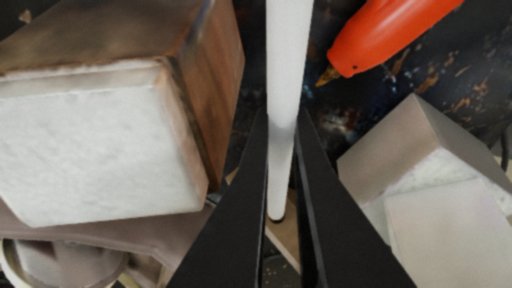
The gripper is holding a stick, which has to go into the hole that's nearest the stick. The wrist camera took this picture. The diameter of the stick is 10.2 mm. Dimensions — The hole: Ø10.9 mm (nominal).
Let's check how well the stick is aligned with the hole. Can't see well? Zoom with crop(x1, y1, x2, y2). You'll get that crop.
crop(220, 170, 320, 270)
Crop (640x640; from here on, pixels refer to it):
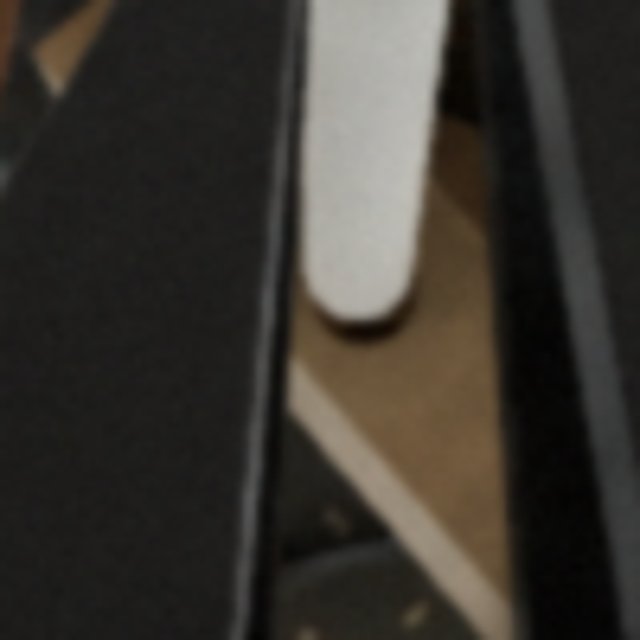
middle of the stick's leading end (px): (357, 269)
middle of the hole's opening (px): (363, 290)
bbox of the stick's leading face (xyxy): [305, 218, 410, 321]
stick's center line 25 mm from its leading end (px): (362, 194)
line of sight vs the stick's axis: 15.2 degrees
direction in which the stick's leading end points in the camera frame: [0.03, 0.42, 0.91]
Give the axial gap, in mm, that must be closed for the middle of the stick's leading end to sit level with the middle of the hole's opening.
Hard to tell from nearly end-on: roughly 0 to 26 mm. A look from the side would help.
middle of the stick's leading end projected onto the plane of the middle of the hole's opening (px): (361, 290)
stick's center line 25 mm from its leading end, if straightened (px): (344, 206)
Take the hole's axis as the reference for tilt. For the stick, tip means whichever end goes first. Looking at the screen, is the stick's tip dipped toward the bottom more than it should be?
Yes
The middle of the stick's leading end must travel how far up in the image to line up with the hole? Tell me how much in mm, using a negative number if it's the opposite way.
0.1
